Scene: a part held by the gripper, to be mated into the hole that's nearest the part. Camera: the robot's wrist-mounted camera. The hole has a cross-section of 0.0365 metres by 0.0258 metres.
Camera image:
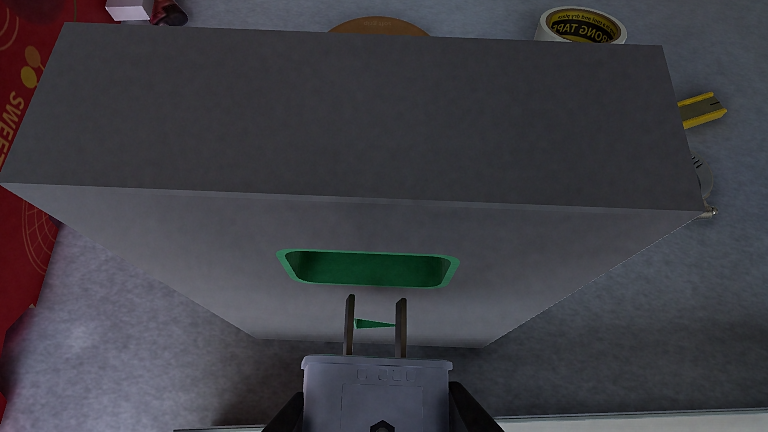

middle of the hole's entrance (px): (368, 271)
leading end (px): (376, 298)
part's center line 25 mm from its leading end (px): (372, 406)
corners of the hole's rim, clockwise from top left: (280, 249), (454, 257), (439, 288), (300, 282)
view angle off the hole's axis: 74°
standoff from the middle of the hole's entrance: 4.2 mm
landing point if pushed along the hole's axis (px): (376, 282)

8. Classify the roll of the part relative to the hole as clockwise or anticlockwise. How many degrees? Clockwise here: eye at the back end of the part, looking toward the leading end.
clockwise, 11°

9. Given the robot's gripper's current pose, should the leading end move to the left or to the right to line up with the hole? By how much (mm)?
left, 2.1 mm

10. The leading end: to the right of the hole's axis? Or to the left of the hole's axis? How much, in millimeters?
right, 2.1 mm

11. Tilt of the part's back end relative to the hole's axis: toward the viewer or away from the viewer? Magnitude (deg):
0°

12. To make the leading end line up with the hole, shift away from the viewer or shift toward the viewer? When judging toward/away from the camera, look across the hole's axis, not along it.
toward

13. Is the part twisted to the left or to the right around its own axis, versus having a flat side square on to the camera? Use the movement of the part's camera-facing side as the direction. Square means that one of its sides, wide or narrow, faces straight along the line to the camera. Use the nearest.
right

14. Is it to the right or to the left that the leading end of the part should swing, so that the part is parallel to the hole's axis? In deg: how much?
right, 1°
